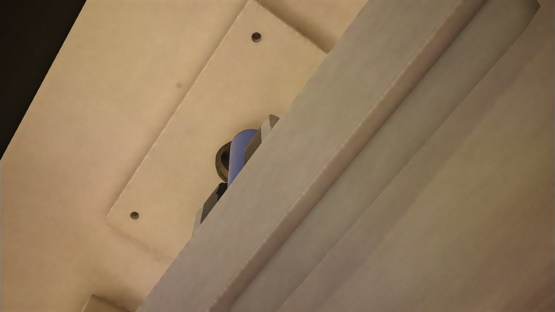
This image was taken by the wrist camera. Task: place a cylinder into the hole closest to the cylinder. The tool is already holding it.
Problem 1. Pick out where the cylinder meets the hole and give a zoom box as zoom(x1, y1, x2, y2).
zoom(180, 80, 330, 230)
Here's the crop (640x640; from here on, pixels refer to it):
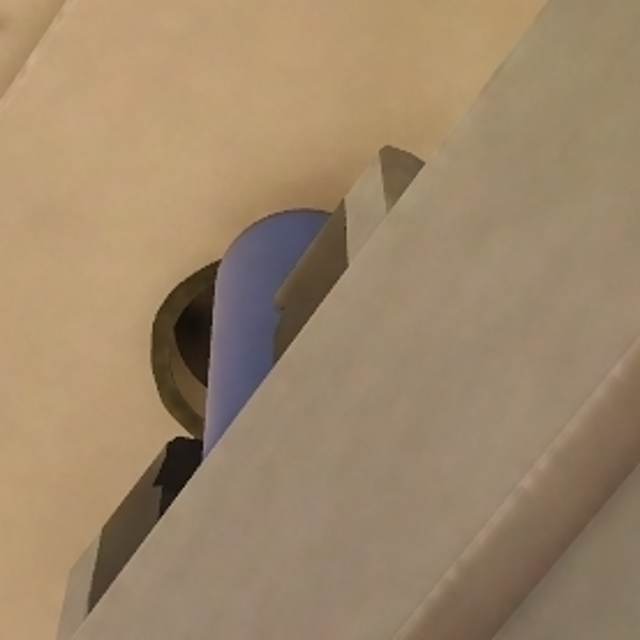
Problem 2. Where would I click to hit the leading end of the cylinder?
(303, 289)
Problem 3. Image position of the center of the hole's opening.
(263, 357)
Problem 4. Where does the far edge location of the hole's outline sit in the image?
(261, 442)
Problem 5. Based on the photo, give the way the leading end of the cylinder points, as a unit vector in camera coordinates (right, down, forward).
[-0.06, -0.41, 0.91]
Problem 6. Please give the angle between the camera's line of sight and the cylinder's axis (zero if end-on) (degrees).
23 deg
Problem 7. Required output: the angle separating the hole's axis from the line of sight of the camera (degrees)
24 deg
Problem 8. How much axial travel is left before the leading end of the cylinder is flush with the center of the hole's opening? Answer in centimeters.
0.6 cm
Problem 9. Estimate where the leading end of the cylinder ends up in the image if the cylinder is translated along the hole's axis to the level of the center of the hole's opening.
(303, 266)
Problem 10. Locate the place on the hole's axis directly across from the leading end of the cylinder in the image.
(262, 382)
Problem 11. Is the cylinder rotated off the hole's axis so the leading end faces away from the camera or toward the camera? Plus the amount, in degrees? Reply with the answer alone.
toward, 1 deg
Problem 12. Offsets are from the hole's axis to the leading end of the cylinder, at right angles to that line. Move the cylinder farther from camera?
Yes
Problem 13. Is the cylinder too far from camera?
No
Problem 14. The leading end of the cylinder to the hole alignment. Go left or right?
left
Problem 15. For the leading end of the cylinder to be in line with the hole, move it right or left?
left
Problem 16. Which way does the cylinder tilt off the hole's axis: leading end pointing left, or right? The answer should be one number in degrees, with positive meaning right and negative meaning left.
-1
